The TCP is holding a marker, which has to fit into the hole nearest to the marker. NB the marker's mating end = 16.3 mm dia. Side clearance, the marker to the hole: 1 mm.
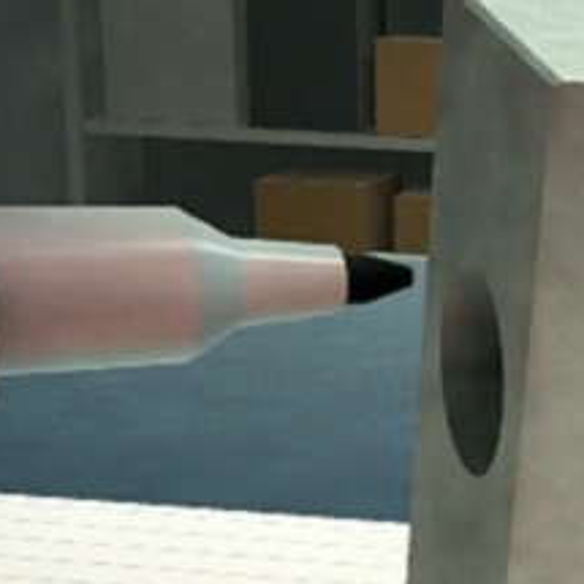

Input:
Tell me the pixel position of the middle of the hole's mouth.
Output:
(470,368)
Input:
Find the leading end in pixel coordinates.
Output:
(410,276)
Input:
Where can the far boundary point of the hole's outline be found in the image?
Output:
(440,367)
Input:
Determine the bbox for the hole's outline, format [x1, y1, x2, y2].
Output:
[440, 259, 503, 476]
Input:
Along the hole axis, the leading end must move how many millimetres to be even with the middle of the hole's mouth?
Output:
6.3 mm
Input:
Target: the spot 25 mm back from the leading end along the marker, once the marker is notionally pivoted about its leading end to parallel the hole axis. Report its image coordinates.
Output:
(76,280)
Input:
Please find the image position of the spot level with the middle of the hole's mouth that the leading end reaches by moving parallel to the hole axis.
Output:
(486,275)
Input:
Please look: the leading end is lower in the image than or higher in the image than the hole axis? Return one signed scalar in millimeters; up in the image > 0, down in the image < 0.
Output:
7.7
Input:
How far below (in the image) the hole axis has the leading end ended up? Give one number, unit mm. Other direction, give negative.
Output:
-7.7
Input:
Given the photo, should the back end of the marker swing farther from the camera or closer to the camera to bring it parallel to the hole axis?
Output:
Farther
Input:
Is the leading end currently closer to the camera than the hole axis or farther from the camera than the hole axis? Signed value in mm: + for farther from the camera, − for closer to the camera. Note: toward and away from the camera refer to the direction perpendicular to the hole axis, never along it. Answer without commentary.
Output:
-5.8
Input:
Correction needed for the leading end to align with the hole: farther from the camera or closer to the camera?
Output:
Farther
